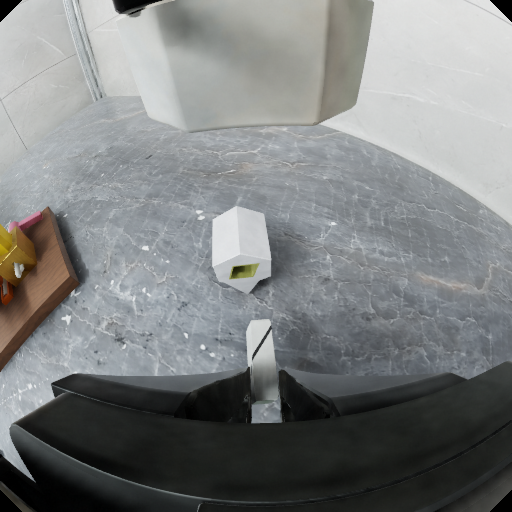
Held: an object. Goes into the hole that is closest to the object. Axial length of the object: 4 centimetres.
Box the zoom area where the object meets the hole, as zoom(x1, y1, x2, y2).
zoom(110, 230, 340, 460)
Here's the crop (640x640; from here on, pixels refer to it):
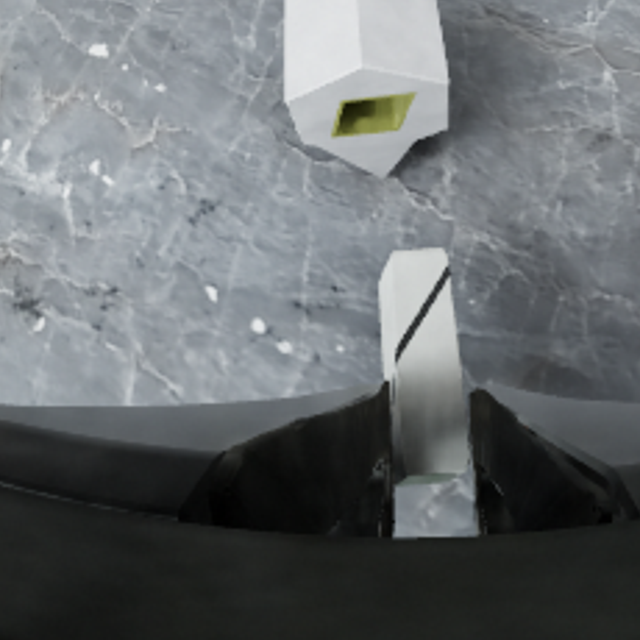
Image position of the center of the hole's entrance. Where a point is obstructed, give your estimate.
[371, 116]
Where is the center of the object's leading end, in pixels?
[411, 261]
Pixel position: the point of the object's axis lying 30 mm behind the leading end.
[424, 420]
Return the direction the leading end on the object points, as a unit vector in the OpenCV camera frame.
[-0.07, -0.69, 0.72]
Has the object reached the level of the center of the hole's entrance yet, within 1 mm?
no
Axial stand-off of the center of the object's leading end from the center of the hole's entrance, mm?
28 mm
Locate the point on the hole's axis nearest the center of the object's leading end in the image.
[383, 257]
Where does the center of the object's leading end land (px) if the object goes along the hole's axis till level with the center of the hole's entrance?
[396, 124]
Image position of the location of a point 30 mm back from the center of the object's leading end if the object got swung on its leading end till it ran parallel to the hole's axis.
[429, 426]
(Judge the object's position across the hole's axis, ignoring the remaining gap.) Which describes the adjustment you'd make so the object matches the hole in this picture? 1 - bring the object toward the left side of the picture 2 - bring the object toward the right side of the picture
1
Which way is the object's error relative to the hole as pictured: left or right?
Right
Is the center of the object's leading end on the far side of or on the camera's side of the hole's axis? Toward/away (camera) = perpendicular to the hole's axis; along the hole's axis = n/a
far side
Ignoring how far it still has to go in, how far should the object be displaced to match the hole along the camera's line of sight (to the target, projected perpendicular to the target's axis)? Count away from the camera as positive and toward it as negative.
-4 mm
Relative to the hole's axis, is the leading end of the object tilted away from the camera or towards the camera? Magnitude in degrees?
away, 12.9°
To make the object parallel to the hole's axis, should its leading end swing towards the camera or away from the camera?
towards
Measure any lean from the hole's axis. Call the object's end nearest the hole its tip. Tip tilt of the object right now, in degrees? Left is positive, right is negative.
-1.5°
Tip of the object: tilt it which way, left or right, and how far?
1.5° to the left
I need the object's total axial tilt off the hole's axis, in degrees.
13.0°
